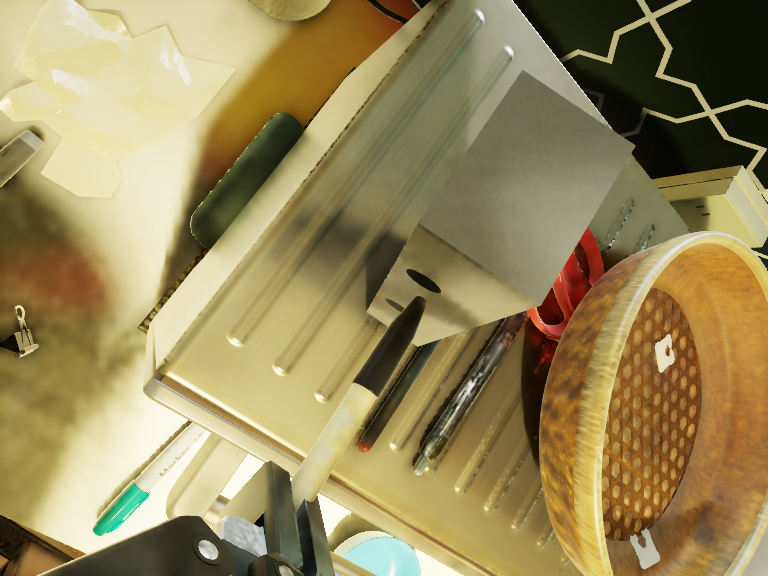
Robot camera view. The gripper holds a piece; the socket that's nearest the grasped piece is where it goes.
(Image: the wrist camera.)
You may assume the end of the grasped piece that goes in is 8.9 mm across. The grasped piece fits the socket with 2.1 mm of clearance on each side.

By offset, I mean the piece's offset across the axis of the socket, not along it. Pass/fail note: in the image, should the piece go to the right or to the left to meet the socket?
To the left

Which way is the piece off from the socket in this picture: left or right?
right

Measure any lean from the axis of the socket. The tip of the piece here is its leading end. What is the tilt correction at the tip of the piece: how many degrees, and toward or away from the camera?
9.6° toward the camera
